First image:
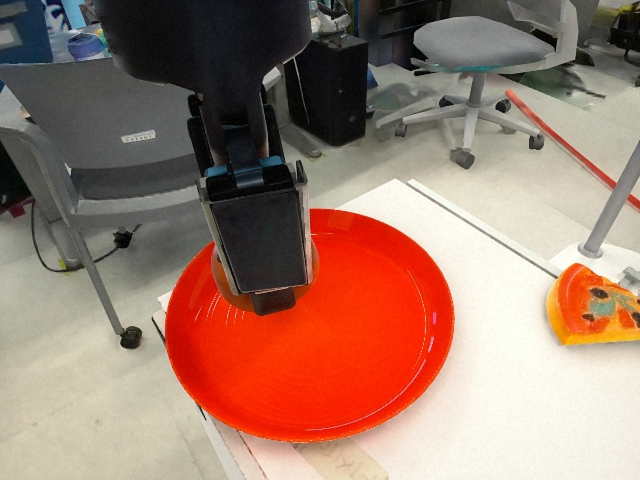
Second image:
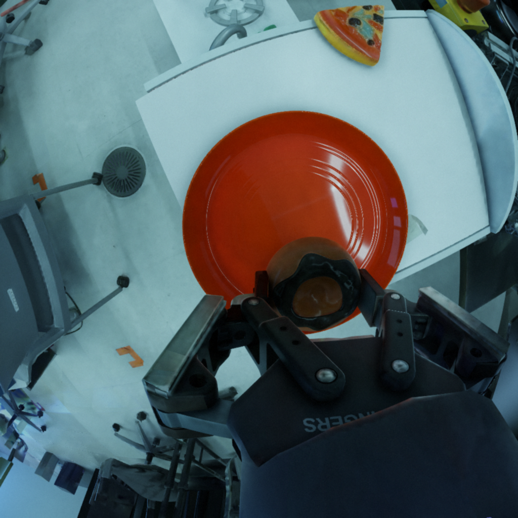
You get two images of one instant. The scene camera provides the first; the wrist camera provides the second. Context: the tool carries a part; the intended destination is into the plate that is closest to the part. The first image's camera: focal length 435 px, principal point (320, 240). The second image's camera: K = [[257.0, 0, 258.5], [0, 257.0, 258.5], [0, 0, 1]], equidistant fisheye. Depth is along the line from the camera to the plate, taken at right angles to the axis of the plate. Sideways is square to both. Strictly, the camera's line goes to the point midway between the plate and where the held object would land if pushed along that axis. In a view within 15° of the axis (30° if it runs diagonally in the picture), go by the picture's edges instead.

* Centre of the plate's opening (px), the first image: (310, 298)
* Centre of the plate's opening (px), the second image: (304, 232)
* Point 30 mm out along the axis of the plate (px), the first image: (308, 265)
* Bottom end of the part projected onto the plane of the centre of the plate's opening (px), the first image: (274, 305)
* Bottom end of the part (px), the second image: (309, 279)
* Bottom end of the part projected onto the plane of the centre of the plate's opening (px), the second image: (302, 262)
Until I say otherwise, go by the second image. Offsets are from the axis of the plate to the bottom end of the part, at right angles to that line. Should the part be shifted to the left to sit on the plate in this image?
No
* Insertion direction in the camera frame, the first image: [0.04, 0.74, 0.68]
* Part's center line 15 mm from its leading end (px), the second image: (314, 290)
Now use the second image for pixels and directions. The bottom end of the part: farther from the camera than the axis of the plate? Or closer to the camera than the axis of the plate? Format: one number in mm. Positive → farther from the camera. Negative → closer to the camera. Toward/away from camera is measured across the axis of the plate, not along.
20
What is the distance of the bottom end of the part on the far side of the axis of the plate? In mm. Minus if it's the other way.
20
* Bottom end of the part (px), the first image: (268, 271)
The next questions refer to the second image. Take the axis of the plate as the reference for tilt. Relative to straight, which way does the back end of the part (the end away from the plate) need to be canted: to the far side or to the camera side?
Camera side
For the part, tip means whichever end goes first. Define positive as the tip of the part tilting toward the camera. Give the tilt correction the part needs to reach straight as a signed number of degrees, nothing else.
-4
